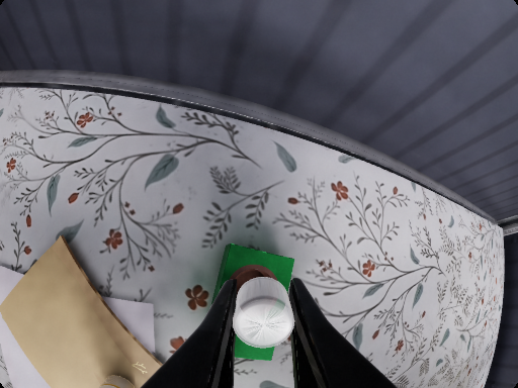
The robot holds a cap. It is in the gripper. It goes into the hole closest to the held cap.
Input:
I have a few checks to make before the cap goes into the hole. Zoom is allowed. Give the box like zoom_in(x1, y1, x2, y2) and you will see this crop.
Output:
zoom_in(220, 230, 330, 340)
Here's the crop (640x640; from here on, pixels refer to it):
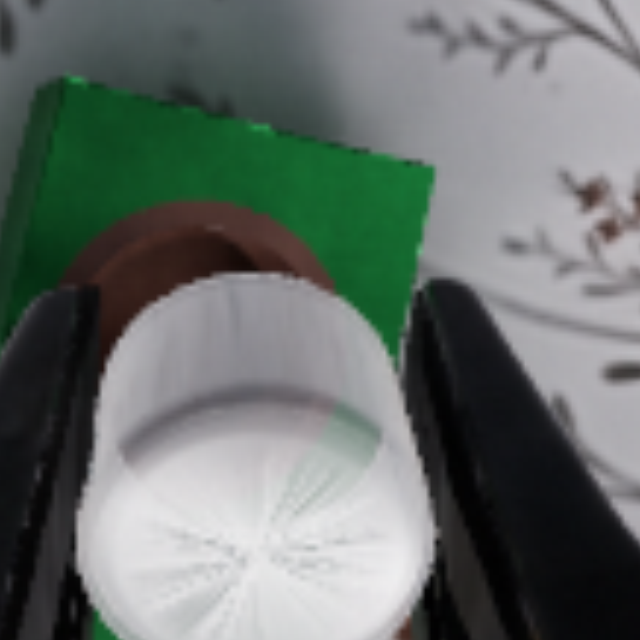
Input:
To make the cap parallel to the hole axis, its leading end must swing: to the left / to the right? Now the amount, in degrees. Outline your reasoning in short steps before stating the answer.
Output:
Leading end at x=249, y=410
20 mm back along its center line: x=254, y=520
If it were straight, that would be at x=326, y=456
The difference has a component of 66.4 px to the left
At about 13.16 px/mm, that's 66.4 / 13.16 = 5.0 mm
Its tail end leans asin(5.0 / 20) = 14° that way, so its leading end points to the right
=> 14 deg left
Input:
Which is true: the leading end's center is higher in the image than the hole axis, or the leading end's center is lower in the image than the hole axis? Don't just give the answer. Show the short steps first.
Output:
Leading end at x=249, y=410, hole at x=197, y=355
Gap along the axis ≈ 19.3 mm
Pushed straight in, it lands at x=196, y=376
Its miss has a component of 21.1 px toward the bottom of the picture
Scale that way ≈ 9.53 px/mm
Offset = 21.1 / 9.53 = 2.2 mm
=> lower
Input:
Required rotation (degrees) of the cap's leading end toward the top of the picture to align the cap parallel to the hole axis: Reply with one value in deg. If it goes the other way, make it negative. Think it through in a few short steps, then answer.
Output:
Leading end at x=249, y=410
20 mm back along its center line: x=254, y=520
If it were straight, that would be at x=326, y=456
The difference has a component of 62.3 px toward the bottom of the picture
At about 12.85 px/mm, that's 62.3 / 12.85 = 4.8 mm
Its tail end leans asin(4.8 / 20) = 14° that way, so its leading end points toward the top of the picture
=> -14
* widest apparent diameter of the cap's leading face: 297 px
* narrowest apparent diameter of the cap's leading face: 262 px
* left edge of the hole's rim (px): x=65, y=357
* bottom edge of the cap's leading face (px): x=248, y=535
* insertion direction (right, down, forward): [-0.26, 0.28, 0.92]
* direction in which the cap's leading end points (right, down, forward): [0.00, 0.05, 1.00]
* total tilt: 20 deg
